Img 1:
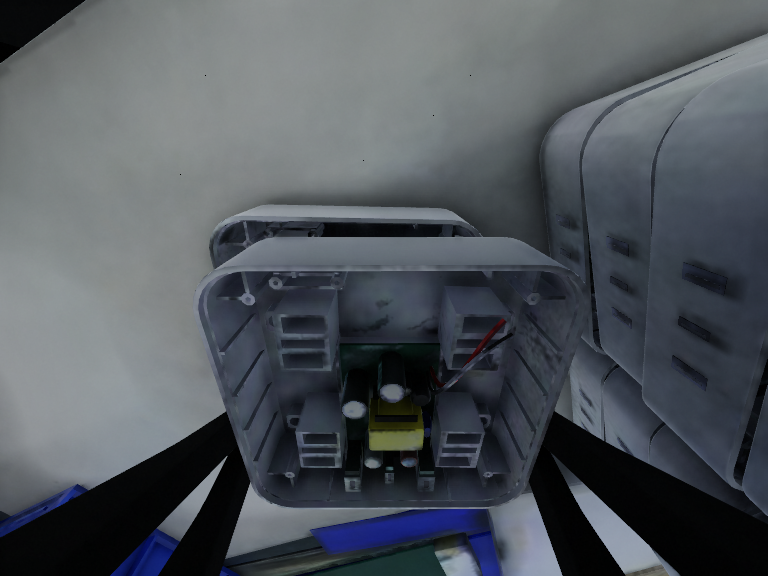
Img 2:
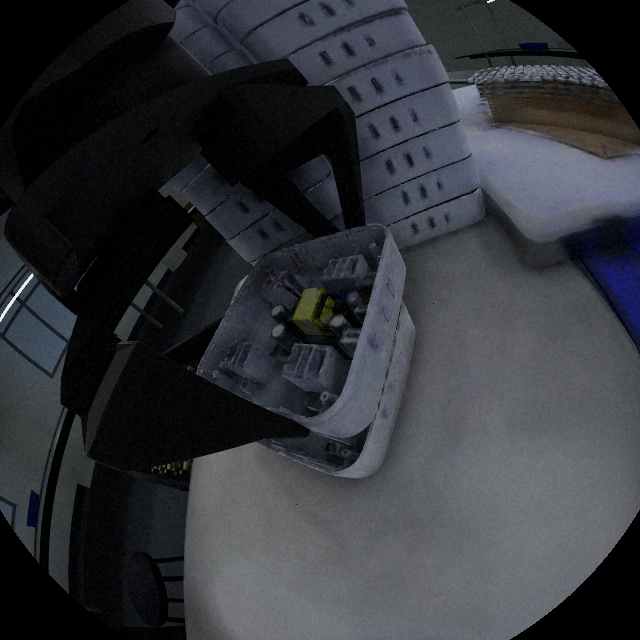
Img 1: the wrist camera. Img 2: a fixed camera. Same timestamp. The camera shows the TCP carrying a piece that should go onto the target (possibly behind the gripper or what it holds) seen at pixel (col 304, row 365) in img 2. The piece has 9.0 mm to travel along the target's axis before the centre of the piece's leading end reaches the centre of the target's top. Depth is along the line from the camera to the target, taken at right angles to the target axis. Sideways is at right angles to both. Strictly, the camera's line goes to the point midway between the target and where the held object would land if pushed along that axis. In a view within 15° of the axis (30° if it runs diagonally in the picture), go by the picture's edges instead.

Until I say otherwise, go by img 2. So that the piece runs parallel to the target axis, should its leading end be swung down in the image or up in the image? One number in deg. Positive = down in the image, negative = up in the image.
0.4
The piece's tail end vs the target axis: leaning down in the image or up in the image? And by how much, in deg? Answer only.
Down, 0.4°
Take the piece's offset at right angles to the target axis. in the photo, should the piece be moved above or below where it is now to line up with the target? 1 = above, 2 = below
2
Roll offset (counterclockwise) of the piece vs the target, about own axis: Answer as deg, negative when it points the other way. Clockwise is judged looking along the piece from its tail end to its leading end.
1.3
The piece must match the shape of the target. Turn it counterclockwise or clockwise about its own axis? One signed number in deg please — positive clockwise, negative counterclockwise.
1.3
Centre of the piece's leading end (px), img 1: [388, 361]
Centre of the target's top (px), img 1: [352, 339]
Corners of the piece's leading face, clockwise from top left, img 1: [231, 236], [547, 236], [494, 445], [282, 446]
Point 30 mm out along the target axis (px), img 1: [342, 400]
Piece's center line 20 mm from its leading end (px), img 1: [389, 406]
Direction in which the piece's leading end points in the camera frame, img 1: [0.00, -0.43, 0.90]
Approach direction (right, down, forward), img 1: [-0.01, -0.43, 0.90]
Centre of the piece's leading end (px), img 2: [309, 333]
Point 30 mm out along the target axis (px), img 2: [266, 335]
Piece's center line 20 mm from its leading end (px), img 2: [285, 311]
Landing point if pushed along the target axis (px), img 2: [318, 342]
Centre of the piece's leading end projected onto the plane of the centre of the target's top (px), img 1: [388, 346]
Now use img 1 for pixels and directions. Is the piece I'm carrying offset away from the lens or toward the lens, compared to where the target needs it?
It's offset away from the lens.
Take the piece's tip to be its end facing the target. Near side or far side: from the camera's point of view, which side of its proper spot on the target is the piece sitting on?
Far side
